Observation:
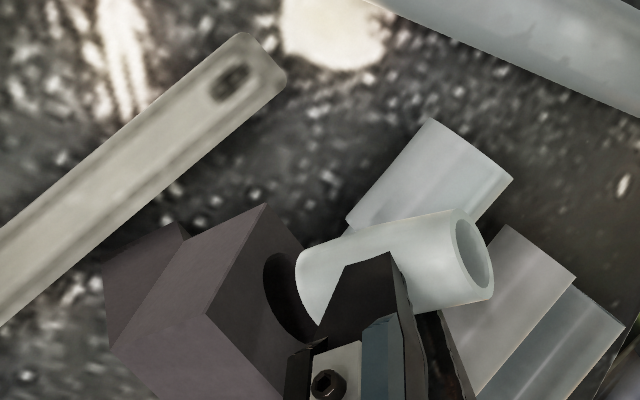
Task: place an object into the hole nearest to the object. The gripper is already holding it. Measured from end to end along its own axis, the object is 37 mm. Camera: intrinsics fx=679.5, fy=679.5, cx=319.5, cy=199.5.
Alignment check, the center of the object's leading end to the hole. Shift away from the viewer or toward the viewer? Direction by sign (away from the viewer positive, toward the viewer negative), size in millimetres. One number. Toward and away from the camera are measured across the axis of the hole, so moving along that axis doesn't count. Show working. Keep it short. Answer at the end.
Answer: Leading end at (324, 291), hole at (296, 298)
Gap along the axis ≈ 6.6 mm
Pushed straight in, it lands at (301, 299)
Its miss has a component of 4.6 px away from the viewer
Scale that way ≈ 2.6 px/mm
Offset = 4.6 / 2.6 = 1.8 mm
=> -1.8

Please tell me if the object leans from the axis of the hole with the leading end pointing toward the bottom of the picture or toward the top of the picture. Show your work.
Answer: Leading end at (324, 291)
30 mm back along its center line: (442, 261)
If it were straight, that would be at (439, 249)
The difference has a component of 11.9 px toward the bottom of the picture
At about 5.02 px/mm, that's 11.9 / 5.02 = 2.4 mm
Its back end leans asin(2.4 / 30) = 5° that way, so its leading end points toward the top of the picture
=> up

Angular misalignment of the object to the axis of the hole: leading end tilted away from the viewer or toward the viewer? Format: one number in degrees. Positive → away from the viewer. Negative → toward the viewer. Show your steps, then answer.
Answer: If it were straight, the object would be seen about 56° from end-on
It's seen about 55° from end-on
Its back end leans 56 - 55 = 1° toward the viewer, so its leading end points away from the viewer
=> 1
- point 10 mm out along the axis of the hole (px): (330, 286)
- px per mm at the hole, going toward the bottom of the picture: 4.4
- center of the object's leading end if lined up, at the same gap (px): (318, 290)
